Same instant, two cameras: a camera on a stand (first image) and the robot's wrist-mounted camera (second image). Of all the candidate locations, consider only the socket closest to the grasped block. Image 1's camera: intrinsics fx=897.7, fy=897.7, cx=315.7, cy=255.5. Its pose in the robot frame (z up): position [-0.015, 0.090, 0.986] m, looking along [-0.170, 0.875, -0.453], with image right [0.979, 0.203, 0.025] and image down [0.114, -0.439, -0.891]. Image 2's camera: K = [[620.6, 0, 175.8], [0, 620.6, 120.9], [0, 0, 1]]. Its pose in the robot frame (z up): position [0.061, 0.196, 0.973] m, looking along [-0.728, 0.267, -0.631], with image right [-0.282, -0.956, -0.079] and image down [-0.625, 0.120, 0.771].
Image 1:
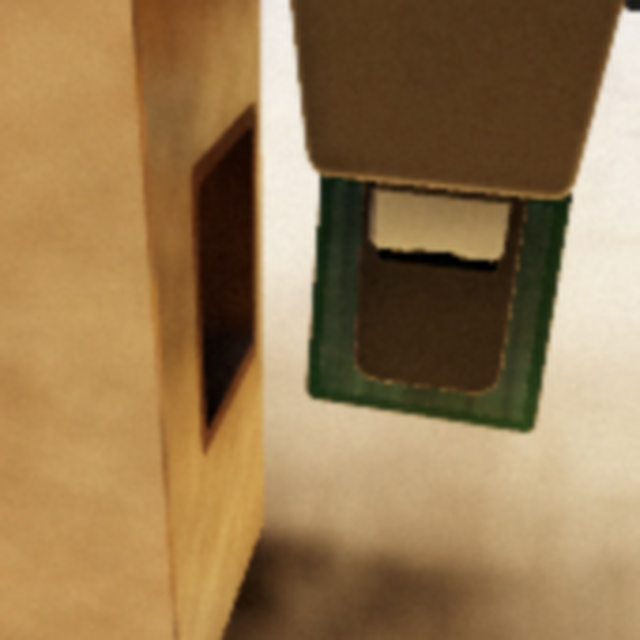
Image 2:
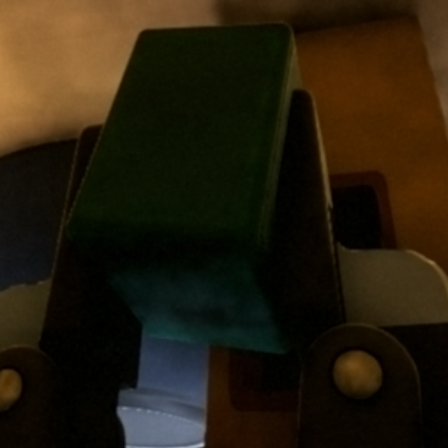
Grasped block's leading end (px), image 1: [327, 261]
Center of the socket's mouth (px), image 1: [229, 275]
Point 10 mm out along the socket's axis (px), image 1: [292, 283]
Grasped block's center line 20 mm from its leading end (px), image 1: [449, 277]
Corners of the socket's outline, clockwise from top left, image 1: [252, 122], [253, 340], [206, 435], [196, 187]
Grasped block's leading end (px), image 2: [235, 241]
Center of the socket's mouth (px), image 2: [313, 279]
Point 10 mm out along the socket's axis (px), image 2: [306, 254]
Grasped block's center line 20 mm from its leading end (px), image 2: [210, 179]
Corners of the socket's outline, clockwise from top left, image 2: [243, 195], [375, 184], [405, 390], [241, 391]
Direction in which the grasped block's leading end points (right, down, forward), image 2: [0.27, 0.63, 0.73]
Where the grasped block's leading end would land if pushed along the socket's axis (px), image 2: [249, 273]
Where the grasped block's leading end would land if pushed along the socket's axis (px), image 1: [251, 252]
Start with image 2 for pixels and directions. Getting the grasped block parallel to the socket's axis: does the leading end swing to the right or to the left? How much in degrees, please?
1° right
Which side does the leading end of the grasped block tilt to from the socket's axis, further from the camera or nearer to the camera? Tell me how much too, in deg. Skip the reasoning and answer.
0°
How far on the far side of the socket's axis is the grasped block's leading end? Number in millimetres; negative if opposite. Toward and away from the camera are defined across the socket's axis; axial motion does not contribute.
+5.4
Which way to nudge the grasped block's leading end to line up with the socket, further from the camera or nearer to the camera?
Nearer
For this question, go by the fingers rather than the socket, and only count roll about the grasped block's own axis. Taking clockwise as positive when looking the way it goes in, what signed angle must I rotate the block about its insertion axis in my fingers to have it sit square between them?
-11°
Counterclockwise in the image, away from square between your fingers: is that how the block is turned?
No
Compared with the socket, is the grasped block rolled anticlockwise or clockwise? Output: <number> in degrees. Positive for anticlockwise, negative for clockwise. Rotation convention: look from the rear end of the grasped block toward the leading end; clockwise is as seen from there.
-9
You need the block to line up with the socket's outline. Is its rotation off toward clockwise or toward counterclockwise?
It's off toward clockwise.
